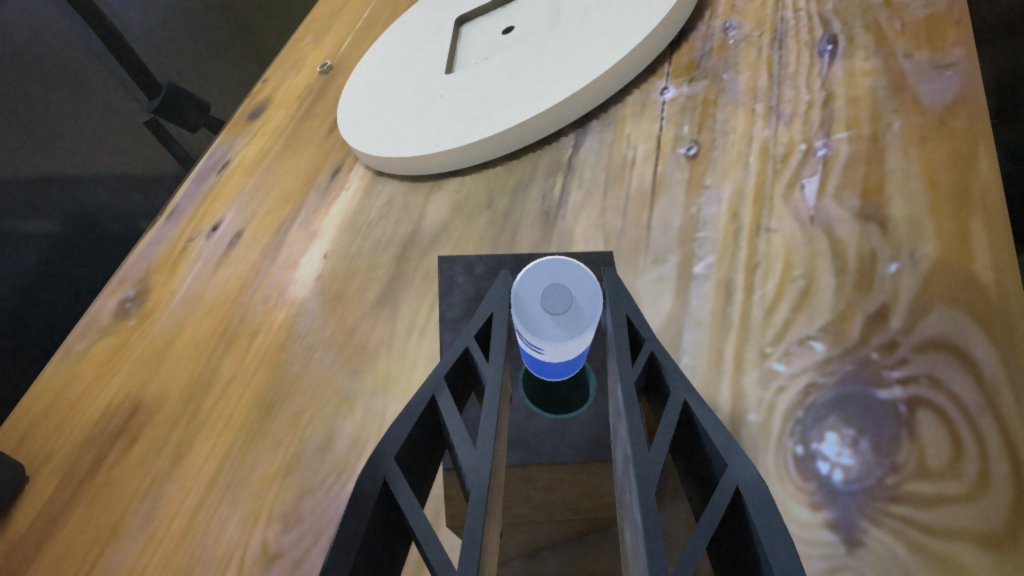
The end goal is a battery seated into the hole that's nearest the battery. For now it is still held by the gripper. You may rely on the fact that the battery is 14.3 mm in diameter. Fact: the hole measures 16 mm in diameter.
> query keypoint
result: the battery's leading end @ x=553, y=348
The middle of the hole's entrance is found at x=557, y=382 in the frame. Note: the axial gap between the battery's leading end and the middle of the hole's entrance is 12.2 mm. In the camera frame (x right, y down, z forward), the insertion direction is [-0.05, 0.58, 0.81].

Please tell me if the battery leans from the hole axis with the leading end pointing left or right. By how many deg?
Right, 0.8°
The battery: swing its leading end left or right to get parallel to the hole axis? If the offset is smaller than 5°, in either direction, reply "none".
none
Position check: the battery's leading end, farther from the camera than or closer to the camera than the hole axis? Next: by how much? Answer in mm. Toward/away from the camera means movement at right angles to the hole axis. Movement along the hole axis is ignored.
Farther, 1 mm
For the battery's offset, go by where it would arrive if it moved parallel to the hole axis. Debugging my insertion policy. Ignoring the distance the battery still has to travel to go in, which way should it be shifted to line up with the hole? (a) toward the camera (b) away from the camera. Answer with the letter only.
a
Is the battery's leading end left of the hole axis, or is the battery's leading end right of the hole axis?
Left
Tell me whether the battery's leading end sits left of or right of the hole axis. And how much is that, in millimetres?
Left, 2 mm
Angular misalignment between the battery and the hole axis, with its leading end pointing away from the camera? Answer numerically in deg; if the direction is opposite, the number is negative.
23.2
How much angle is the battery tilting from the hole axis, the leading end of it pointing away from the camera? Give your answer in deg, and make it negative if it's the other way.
23.2
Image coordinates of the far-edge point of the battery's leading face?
x=559, y=315
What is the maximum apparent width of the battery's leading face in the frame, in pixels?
67 px
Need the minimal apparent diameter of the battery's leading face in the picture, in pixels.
66 px
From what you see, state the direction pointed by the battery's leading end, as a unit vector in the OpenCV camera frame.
[0.05, 0.23, 0.97]
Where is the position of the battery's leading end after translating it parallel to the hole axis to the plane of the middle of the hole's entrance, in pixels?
x=548, y=376
